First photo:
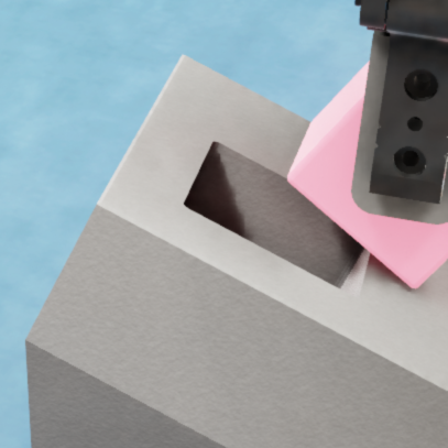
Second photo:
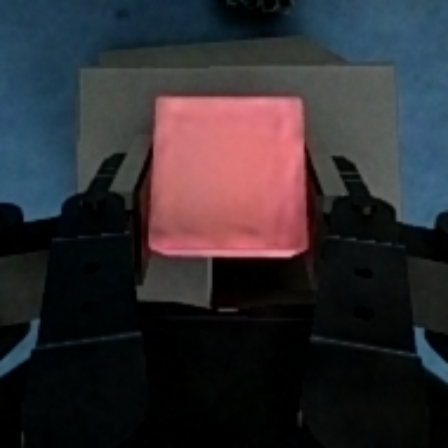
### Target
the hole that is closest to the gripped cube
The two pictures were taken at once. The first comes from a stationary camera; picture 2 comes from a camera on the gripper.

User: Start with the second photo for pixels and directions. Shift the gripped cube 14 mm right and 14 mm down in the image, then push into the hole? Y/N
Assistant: No. Tilt the gripped cube's rear end 13° down in the image, pivoting on its leading end. Then make that move, and push it straight in.
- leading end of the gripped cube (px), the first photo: (360, 205)
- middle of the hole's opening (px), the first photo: (283, 216)
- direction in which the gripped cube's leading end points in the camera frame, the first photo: [-0.60, 0.66, 0.46]
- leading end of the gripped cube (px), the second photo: (228, 191)
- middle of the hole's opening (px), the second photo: (275, 237)
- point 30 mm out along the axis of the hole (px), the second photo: (283, 258)
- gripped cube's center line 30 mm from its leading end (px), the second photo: (228, 173)
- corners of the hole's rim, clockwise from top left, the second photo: (207, 169), (340, 168), (345, 308), (208, 308)
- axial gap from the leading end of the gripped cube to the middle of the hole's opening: 5 mm
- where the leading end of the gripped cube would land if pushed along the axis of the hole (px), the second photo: (228, 190)
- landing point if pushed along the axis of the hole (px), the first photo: (349, 223)
